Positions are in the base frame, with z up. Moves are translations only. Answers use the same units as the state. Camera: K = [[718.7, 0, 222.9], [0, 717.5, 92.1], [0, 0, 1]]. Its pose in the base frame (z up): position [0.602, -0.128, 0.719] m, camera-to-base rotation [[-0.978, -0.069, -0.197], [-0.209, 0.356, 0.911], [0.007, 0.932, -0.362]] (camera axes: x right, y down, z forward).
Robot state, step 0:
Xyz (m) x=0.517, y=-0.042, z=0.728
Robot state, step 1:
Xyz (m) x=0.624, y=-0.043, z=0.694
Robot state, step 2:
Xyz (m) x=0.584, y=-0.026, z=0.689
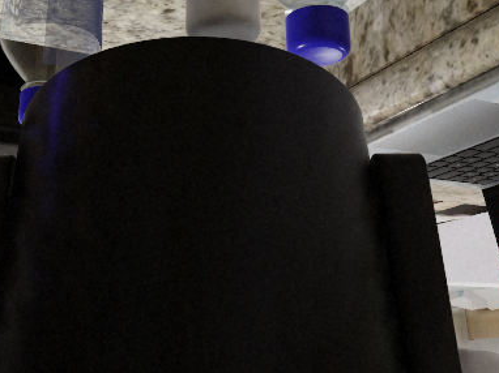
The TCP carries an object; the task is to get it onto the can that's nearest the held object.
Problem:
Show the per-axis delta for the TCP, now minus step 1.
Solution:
x=-0.040, y=0.017, z=-0.005
